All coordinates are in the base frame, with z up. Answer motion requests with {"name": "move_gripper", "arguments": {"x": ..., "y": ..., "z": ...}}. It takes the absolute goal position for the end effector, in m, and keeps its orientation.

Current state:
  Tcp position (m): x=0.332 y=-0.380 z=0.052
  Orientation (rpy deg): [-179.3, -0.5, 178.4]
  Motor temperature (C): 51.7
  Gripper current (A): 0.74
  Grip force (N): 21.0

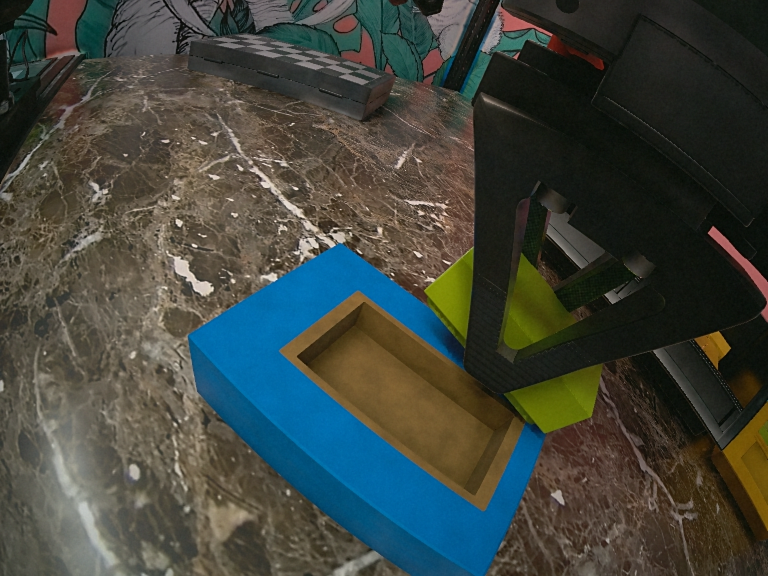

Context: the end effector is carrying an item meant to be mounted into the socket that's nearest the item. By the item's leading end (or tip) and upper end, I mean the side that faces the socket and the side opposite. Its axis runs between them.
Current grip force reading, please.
21.0 N

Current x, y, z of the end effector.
x=0.332 y=-0.380 z=0.052

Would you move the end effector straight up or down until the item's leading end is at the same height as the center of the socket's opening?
{"name": "move_gripper", "arguments": {"x": 0.332, "y": -0.380, "z": 0.042}}
